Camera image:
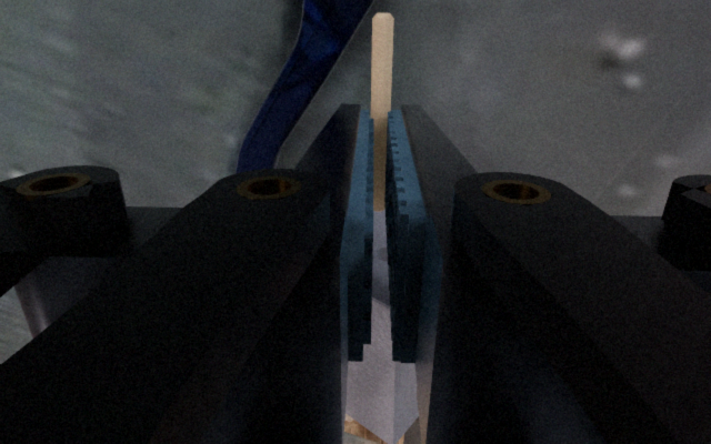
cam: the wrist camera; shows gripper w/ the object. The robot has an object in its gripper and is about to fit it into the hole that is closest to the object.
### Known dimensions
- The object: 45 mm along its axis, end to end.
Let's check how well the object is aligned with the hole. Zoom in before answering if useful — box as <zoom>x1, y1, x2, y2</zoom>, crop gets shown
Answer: <zoom>260, 40, 500, 280</zoom>
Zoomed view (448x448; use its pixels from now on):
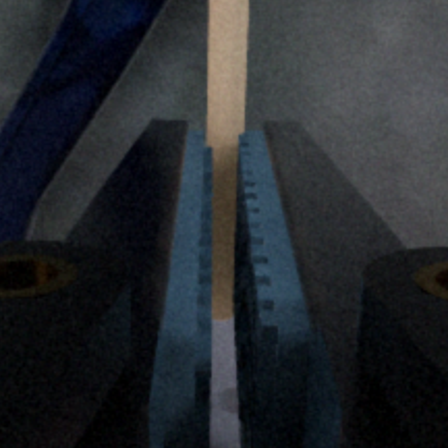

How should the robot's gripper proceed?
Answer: Swing the object's rear end 5 degrees toward the camera, pivoting on its leading end. Move the object 2.7 mm right. Then slide it straight in.

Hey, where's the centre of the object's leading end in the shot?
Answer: (220,316)

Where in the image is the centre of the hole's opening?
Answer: (240,400)

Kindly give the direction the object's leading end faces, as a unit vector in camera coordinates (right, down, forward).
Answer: [0.00, 0.90, 0.44]

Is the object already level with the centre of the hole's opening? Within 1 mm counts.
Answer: no

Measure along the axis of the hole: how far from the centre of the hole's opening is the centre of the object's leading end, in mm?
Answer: 13.6 mm

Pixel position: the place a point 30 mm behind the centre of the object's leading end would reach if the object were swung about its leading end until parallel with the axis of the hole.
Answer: (220,90)

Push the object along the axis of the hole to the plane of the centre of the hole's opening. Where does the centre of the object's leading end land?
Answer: (220,400)
